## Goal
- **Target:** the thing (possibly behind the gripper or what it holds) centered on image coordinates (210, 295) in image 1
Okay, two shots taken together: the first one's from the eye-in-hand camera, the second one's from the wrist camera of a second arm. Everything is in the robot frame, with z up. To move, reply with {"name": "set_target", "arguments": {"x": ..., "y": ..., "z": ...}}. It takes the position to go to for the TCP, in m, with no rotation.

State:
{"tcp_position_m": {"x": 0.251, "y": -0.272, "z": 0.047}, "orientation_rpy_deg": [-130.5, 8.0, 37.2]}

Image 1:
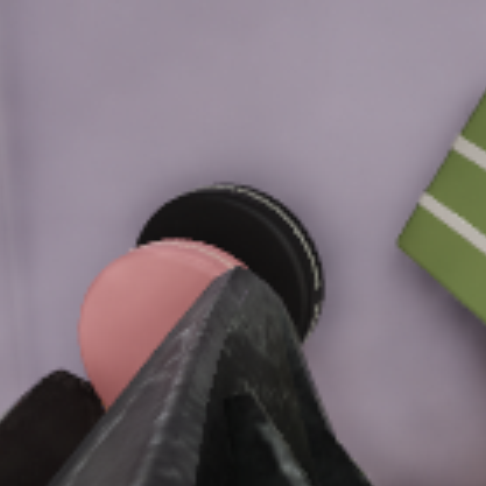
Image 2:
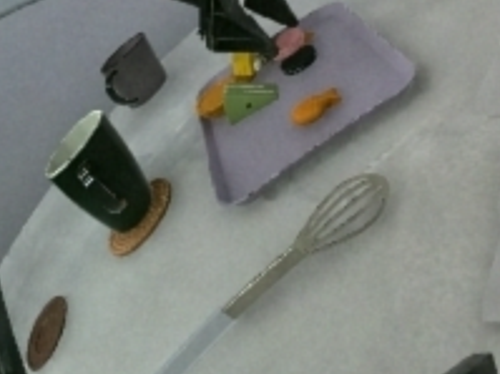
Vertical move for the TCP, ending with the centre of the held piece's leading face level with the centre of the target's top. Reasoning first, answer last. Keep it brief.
Now at {"x": 0.251, "y": -0.272, "z": 0.047}
Move by {"x": 0.000, "y": 0.000, "z": -0.014}
x: 0.251 + 0.000 = 0.251
y: -0.272 + 0.000 = -0.272
z: 0.047 - 0.014 = 0.033
=> {"name": "set_target", "arguments": {"x": 0.251, "y": -0.272, "z": 0.033}}

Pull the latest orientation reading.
[-130.5, 8.0, 37.2]
